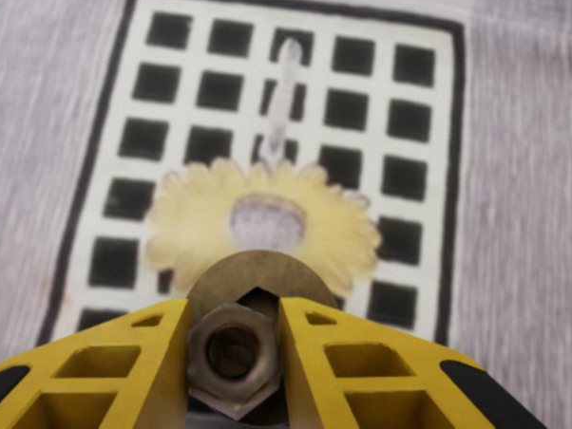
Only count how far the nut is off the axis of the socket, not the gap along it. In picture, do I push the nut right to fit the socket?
Yes
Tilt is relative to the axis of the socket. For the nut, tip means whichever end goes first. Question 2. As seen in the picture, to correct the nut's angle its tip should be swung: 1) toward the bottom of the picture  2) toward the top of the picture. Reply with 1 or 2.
2
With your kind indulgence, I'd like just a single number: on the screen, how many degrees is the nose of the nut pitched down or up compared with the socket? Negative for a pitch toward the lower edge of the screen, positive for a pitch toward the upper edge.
-27°
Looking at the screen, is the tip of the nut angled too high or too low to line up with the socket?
Too low
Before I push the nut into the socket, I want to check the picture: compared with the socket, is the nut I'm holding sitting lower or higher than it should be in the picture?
lower
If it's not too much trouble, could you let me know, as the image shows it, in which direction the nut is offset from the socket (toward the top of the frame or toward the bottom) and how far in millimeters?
Toward the bottom of the frame, 5.9 mm
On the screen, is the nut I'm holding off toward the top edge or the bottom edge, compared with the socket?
bottom
